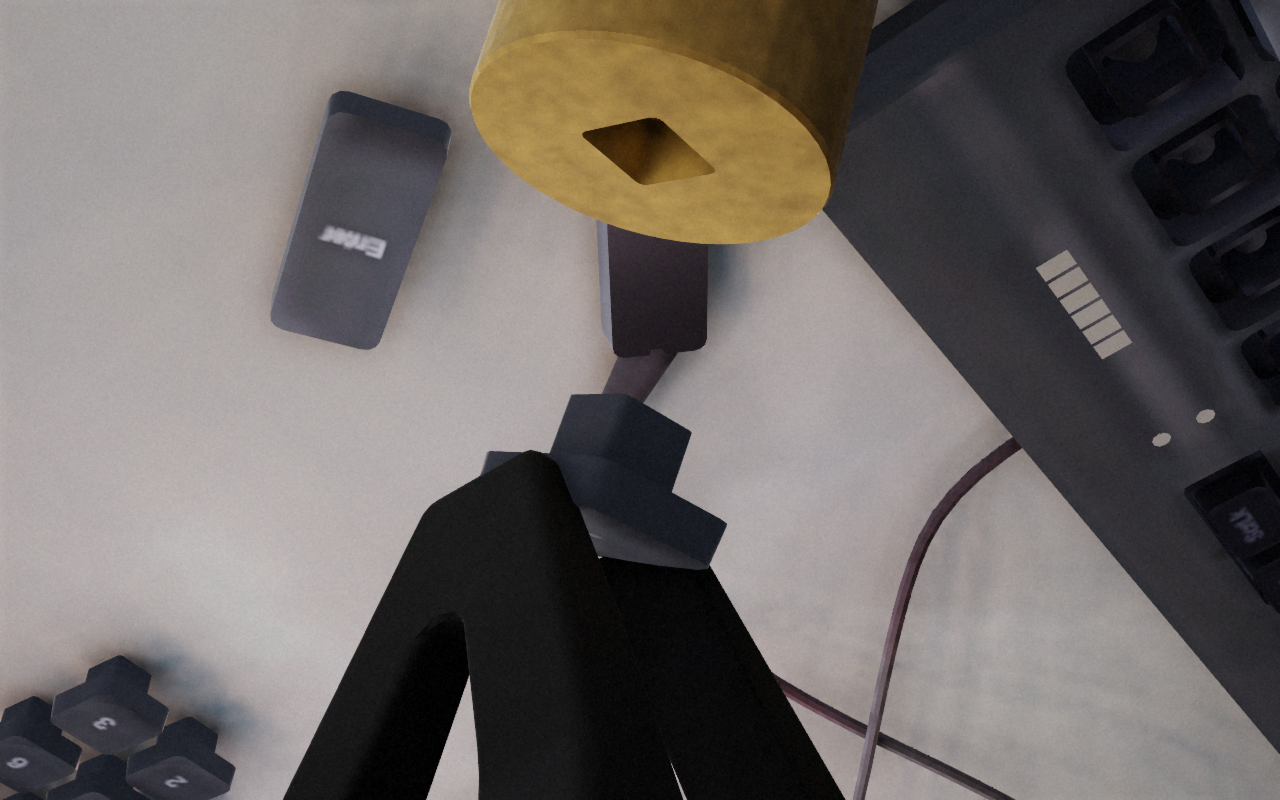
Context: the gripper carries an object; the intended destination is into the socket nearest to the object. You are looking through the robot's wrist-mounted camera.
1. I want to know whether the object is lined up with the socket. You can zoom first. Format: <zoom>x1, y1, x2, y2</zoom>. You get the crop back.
<zoom>400, 40, 990, 630</zoom>
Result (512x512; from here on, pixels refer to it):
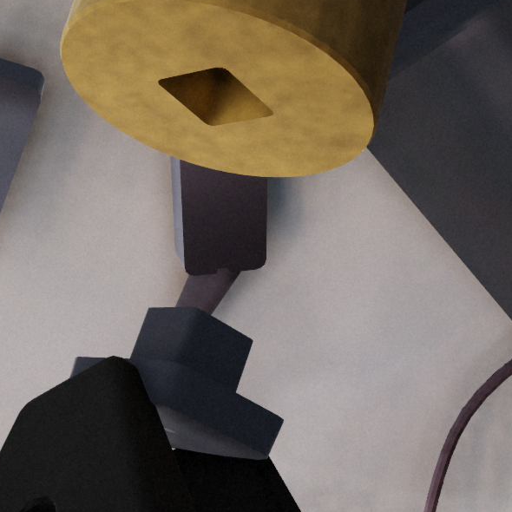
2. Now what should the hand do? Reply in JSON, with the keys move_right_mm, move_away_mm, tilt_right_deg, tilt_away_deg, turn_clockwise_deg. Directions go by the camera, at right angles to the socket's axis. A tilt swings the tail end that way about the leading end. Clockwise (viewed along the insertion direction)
{"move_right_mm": -4.9, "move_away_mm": -3.2, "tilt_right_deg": 4, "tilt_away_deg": -4, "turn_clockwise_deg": 8}
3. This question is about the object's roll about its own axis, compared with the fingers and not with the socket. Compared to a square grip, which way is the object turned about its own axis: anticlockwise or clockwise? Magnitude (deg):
Anticlockwise, 2°
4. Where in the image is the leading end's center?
(200, 324)
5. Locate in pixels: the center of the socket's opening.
(215, 97)
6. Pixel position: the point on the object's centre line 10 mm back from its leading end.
(168, 414)
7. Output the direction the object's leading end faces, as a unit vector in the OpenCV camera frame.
[0.32, -0.91, 0.27]
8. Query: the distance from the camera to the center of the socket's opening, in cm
13.3 cm
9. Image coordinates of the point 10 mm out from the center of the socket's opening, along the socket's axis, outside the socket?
(192, 179)
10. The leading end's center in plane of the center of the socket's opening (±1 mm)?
No
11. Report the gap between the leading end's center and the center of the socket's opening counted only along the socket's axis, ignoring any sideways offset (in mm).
24 mm
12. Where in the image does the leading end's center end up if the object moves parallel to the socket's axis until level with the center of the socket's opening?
(255, 124)
